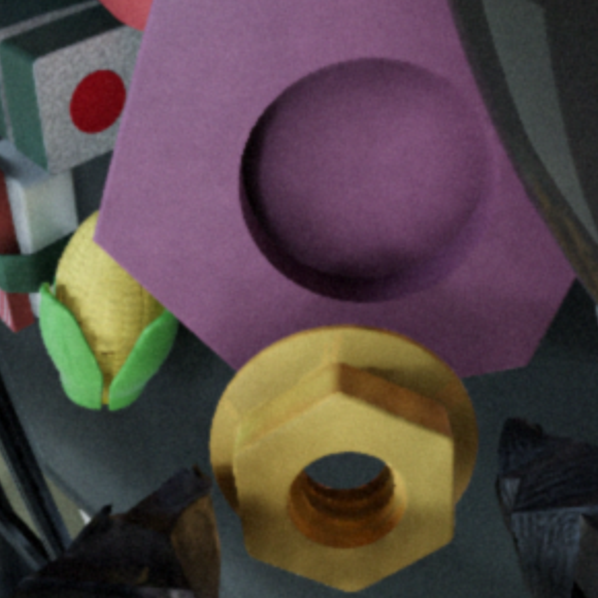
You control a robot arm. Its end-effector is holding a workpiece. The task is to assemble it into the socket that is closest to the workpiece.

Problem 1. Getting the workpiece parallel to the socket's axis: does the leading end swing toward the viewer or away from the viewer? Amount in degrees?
toward, 11°

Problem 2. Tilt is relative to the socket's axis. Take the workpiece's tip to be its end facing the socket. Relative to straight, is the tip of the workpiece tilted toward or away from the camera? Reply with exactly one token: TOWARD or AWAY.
AWAY

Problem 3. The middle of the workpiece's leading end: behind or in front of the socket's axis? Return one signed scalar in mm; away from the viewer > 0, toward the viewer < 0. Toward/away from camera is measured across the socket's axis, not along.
25

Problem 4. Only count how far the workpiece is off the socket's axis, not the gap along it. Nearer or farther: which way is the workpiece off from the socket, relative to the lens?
Farther
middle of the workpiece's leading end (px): x=344, y=445
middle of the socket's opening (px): x=371, y=188
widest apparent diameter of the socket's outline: 262 px
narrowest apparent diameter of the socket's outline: 242 px
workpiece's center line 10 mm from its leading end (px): x=346, y=488
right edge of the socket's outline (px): x=499, y=169
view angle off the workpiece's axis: 31°
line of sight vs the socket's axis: 23°
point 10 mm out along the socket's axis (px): x=378, y=218
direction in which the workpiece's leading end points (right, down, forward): [0.10, -0.27, 0.96]
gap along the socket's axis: 23 mm
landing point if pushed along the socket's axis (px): x=337, y=348
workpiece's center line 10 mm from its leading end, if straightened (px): x=347, y=500
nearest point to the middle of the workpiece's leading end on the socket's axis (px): x=389, y=265
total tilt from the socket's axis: 11°
